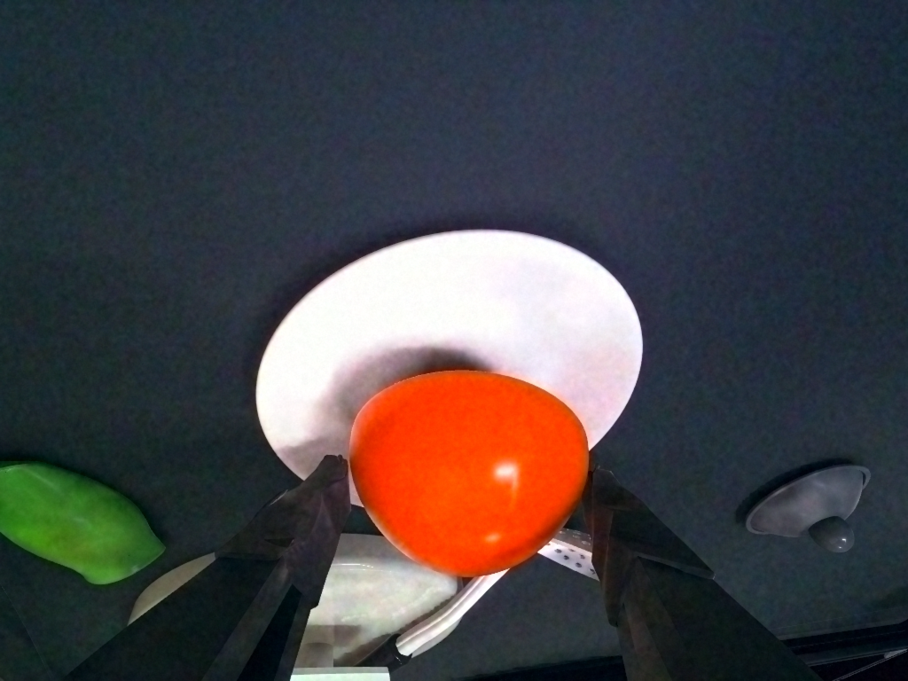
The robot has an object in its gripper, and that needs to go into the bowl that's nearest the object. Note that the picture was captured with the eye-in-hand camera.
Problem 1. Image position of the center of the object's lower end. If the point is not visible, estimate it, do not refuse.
[467, 451]
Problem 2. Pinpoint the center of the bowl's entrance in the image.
[461, 407]
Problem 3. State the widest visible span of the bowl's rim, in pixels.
357 px
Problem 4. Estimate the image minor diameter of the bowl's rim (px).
238 px
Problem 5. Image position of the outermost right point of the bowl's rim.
[628, 366]
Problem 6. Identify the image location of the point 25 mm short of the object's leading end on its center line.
[462, 553]
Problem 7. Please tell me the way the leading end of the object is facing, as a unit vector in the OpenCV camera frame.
[0.06, -0.65, 0.75]
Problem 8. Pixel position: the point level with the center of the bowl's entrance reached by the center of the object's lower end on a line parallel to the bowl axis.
[459, 417]
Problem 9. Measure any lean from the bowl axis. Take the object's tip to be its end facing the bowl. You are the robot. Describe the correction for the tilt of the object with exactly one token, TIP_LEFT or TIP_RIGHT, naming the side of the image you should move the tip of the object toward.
TIP_LEFT
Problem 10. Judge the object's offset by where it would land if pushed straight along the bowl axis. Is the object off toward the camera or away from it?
away
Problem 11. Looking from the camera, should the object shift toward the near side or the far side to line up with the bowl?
Near side
